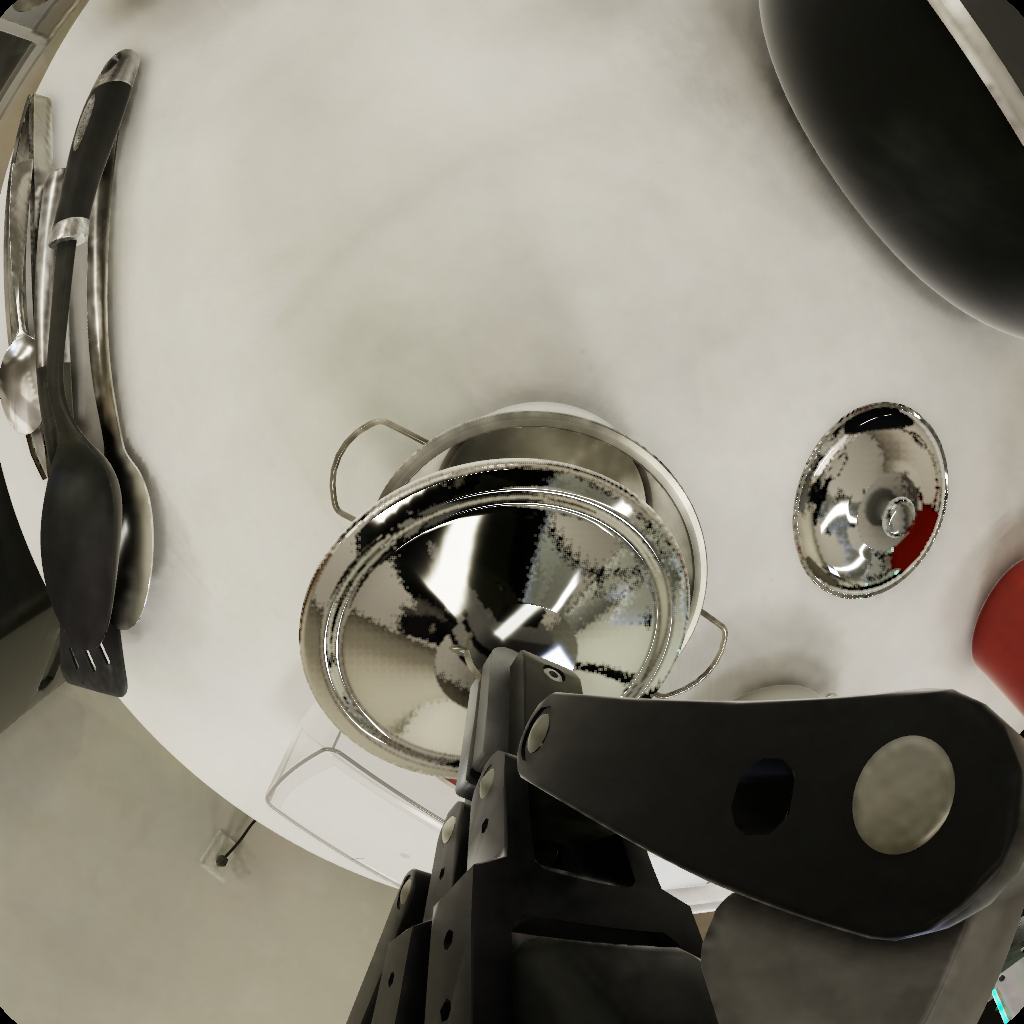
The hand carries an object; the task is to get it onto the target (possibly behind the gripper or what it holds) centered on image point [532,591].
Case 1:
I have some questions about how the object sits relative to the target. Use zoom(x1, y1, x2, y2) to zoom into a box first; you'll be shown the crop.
zoom(190, 330, 770, 910)
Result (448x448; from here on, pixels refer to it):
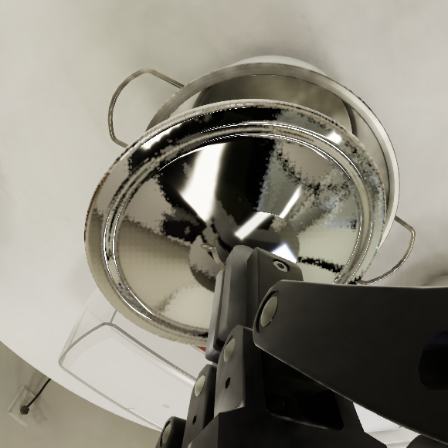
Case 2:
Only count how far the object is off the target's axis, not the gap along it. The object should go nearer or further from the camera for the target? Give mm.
Nearer, 9.8 mm.
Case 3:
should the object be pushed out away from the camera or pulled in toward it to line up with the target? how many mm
pulled in toward the camera, 9.8 mm
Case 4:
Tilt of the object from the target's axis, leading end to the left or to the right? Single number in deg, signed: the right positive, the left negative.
-17
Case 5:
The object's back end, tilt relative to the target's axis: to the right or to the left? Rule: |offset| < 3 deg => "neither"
right
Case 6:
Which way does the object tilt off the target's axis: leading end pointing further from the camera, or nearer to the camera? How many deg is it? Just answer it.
3 deg nearer
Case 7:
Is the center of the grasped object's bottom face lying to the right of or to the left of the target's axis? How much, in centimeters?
0.45 cm left
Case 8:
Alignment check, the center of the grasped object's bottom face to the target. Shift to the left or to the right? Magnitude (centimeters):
0.45 cm right
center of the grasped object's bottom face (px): (243, 250)
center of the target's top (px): (264, 201)
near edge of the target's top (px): (286, 62)
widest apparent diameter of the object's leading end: 303 px
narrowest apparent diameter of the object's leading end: 239 px
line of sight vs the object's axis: 41 deg
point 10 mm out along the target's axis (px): (262, 215)
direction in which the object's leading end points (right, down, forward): [-0.19, -0.39, 0.90]
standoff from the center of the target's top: 1.72 cm
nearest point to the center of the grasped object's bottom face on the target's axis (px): (261, 227)
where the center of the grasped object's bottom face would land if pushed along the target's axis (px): (248, 223)
